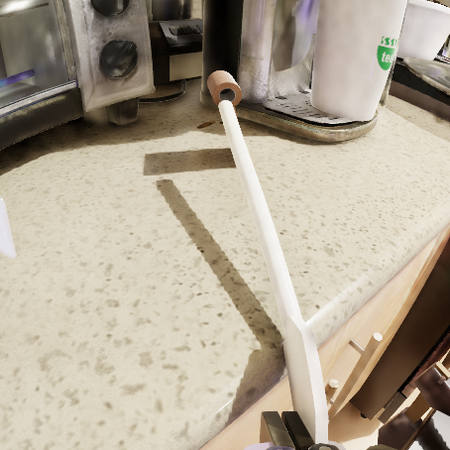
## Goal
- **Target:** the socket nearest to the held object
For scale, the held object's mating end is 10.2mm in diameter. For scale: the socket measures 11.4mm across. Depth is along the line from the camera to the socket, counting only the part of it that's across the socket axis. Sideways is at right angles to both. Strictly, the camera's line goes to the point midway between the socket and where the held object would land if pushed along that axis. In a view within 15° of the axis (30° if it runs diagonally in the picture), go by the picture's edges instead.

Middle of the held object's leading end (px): x=225, y=104
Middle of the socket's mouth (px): x=227, y=95
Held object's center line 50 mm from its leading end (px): x=236, y=147
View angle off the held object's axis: 36°
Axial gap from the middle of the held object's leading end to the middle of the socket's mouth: 10.0 mm
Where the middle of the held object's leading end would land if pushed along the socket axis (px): x=223, y=100
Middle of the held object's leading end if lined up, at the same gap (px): x=229, y=99

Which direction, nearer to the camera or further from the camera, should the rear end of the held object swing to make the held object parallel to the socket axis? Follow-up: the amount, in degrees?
Nearer, 15°

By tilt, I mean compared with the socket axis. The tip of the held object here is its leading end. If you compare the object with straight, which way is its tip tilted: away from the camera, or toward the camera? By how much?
Toward the camera, 15 degrees

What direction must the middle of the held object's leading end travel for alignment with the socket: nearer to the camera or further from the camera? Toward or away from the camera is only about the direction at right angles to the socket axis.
Nearer

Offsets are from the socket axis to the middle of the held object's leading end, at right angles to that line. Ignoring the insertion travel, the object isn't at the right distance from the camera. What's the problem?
It's too far from the camera.

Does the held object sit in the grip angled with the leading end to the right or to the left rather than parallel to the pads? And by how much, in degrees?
Left, 6°

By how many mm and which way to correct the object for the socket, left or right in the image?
4.7 mm right

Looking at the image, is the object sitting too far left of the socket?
Yes
